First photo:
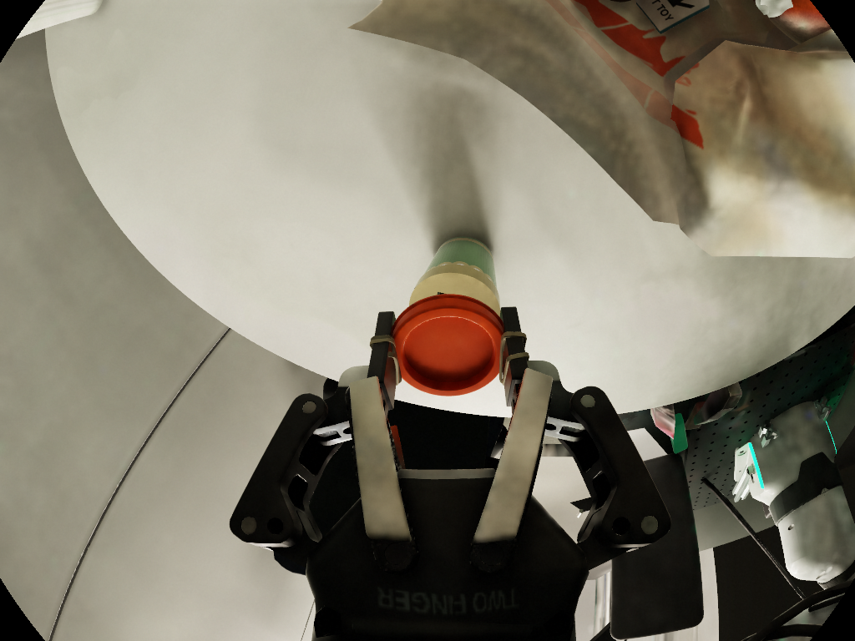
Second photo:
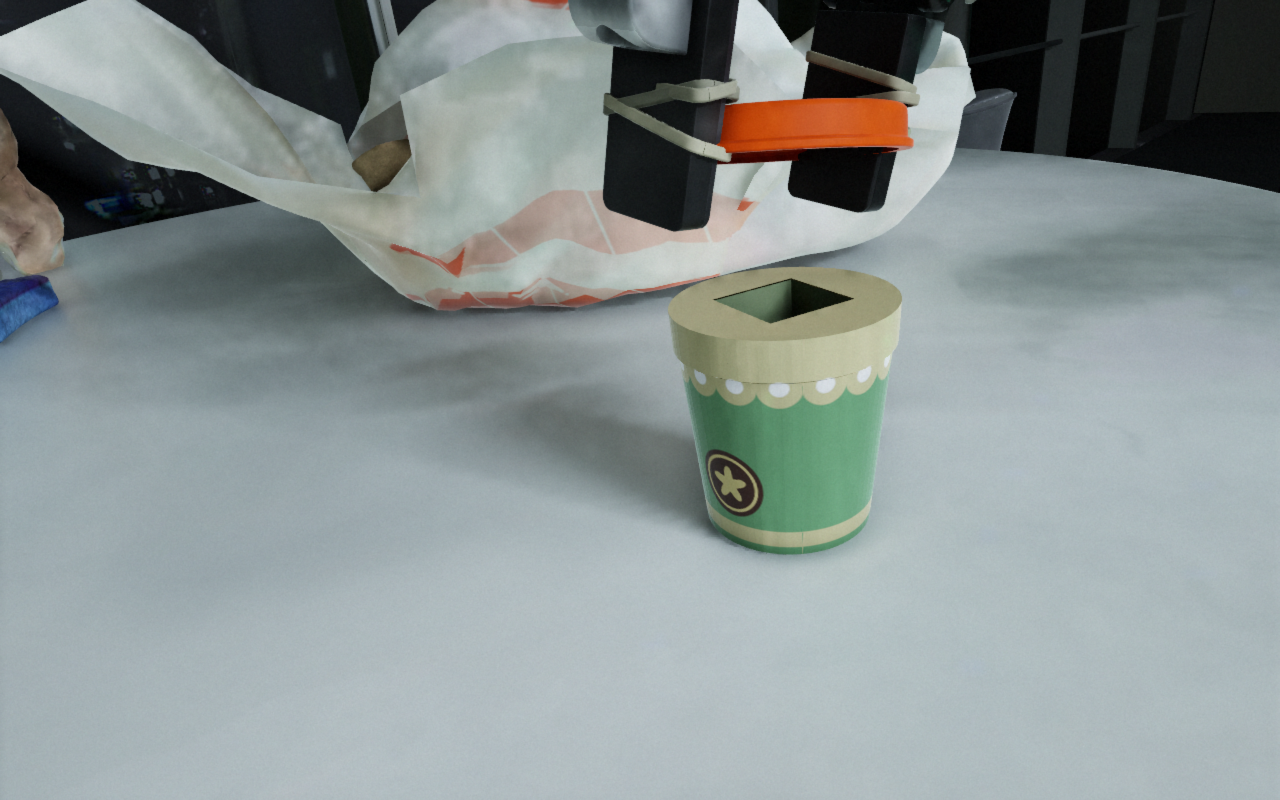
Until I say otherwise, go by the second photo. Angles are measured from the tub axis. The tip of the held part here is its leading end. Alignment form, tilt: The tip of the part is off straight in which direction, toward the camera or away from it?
The tip is off straight by 11° toward the camera.

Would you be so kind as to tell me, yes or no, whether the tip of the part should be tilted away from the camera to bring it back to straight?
Yes

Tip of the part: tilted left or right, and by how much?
Left by 2°

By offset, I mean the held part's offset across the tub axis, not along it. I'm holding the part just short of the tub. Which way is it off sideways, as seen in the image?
Left.

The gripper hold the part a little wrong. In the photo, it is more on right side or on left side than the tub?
Left side

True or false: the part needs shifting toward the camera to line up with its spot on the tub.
True

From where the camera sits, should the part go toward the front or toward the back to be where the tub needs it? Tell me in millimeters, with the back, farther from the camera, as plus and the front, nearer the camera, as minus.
-3.0 mm

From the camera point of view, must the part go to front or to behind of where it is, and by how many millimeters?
To front, 3.0 mm
